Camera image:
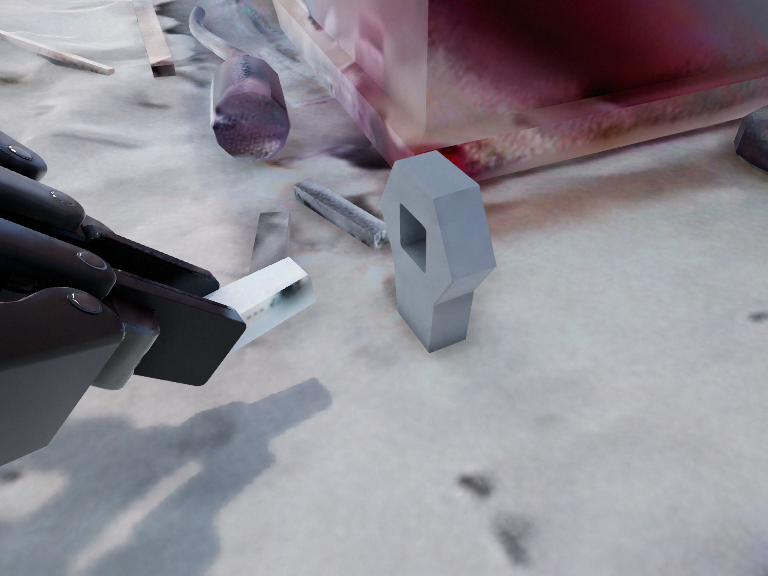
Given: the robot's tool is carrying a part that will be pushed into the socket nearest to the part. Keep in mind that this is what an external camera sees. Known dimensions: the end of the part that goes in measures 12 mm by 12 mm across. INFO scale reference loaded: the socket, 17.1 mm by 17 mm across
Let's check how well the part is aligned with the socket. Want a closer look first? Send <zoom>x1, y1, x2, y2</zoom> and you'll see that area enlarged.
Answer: <zoom>200, 110, 510, 420</zoom>
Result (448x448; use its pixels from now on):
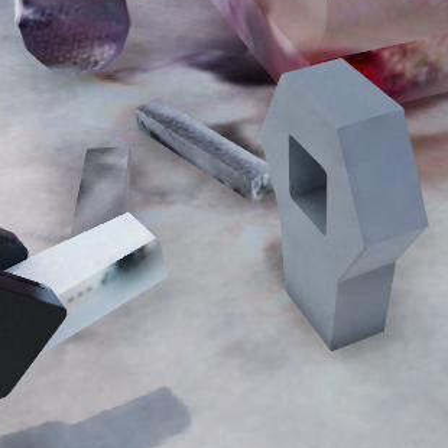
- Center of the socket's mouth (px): (307, 185)
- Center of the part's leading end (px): (151, 243)
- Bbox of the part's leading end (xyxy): [132, 207, 169, 278]
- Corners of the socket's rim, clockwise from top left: (288, 132), (327, 172), (326, 238), (289, 196)
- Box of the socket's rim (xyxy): [288, 132, 327, 238]
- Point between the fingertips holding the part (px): (10, 313)
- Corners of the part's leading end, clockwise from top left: (132, 207), (158, 236), (169, 278), (144, 249)
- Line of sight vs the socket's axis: 67.4 degrees
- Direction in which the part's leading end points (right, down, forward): [0.82, -0.47, 0.33]
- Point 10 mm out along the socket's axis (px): (265, 198)
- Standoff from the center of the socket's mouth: 36 mm
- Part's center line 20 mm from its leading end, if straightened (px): (54, 274)

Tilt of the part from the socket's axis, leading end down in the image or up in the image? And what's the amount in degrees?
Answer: Up, 10.0 degrees

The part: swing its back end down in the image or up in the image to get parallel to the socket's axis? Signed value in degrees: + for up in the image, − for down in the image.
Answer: 10.0

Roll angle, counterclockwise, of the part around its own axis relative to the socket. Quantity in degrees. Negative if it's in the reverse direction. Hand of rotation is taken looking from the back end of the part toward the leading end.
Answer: -3.2

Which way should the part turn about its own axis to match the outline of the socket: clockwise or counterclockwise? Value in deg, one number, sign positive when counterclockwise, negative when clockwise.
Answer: 3.2

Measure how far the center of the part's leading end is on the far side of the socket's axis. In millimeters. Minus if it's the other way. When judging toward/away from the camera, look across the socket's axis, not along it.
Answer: 1
